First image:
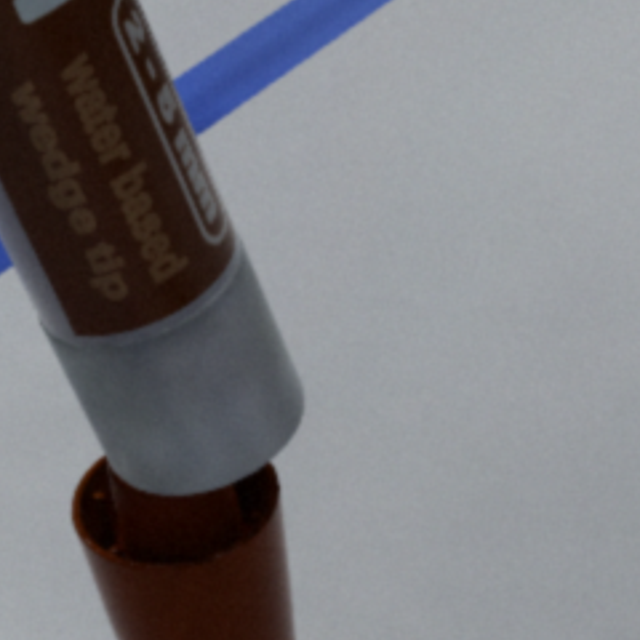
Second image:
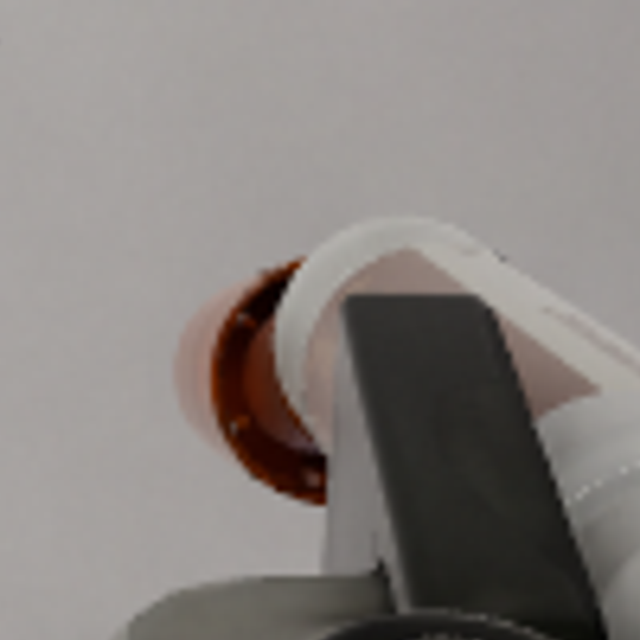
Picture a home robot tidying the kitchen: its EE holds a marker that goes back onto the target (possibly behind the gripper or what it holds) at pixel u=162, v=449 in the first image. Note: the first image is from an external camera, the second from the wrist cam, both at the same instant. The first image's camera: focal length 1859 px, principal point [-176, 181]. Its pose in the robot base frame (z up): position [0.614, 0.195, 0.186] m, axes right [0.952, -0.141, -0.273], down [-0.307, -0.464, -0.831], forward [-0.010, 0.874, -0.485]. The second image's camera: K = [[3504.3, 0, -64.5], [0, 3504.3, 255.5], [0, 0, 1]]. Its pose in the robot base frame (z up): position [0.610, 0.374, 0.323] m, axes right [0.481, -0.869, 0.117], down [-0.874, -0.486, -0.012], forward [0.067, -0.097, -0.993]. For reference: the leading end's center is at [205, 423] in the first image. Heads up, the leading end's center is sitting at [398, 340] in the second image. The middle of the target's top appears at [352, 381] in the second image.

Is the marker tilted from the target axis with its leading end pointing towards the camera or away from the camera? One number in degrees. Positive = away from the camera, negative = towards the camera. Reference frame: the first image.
-1
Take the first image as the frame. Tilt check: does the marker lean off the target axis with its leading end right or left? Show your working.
Leading end at [205, 423]
30 mm back along its center line: [75, 141]
If it were straight, that would be at [137, 124]
The difference has a component of 64.3 px left
At about 13.07 px/mm, that's 64.3 / 13.07 = 4.9 mm
Its tail end leans asin(4.9 / 30) = 9° that way, so its leading end points right
Answer: Right
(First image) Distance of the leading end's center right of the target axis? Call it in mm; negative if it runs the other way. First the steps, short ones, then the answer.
Leading end at [205, 423], target at [162, 449]
Gap along the axis ≈ 2.2 mm
Pushed straight on, it lands at [209, 442]
Its miss has a component of 47.3 px right
Scale that way ≈ 11.81 px/mm
Offset = 47.3 / 11.81 = 4.0 mm
Answer: 4.0
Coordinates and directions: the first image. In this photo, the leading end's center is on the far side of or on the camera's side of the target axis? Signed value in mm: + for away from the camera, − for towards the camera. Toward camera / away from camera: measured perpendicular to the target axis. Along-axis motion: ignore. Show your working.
The first image: leading end at [205, 423], target at [162, 449]
The second image: leading end at [398, 340], target at [352, 381]
Let g be the gap along the axis, d the offset away from the first image's camera, and s the offset to the right in the first image
s ≈ 4.0 mm
In the first image it looks 1.4 mm out along the axis: 0.77 g + 0.64 d - 0.01 s = 1.4
In the second image it looks 2.9 mm out along the axis: 0.23 g - 0.82 d + 0.53 s = 2.9
Solving: g = 2.2 mm, d = -0.3 mm
Answer: -0.3
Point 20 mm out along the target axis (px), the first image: [116, 260]
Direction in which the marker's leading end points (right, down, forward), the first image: [0.43, 0.79, 0.44]
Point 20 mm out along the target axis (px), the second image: [425, 388]
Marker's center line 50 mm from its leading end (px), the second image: [521, 460]
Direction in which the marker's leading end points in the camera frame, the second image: [0.00, -0.11, 0.99]
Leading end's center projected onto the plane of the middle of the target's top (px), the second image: [391, 340]
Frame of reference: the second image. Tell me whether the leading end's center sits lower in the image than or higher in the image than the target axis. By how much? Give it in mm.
Higher, 2.9 mm
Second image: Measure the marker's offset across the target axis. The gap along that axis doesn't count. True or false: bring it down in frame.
True
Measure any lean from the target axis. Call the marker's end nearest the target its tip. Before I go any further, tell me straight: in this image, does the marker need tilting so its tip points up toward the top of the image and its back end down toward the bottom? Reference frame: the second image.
No
